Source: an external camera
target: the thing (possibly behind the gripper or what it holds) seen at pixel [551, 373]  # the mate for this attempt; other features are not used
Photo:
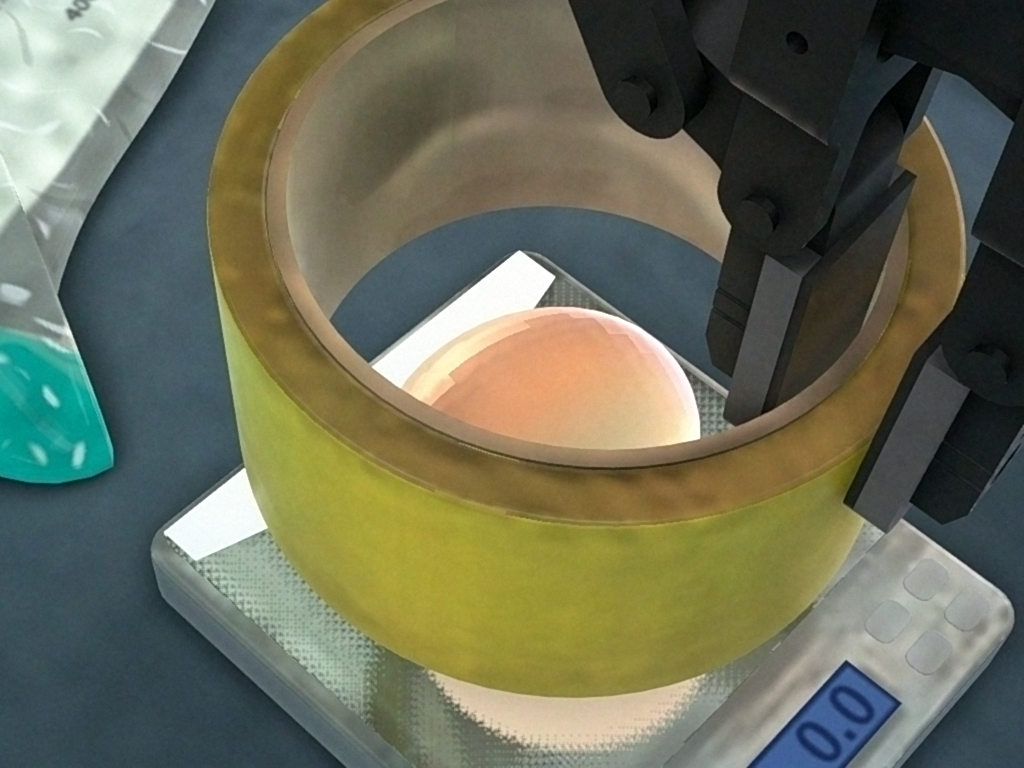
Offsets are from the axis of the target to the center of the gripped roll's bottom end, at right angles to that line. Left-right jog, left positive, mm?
2 mm

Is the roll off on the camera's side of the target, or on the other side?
the camera's side
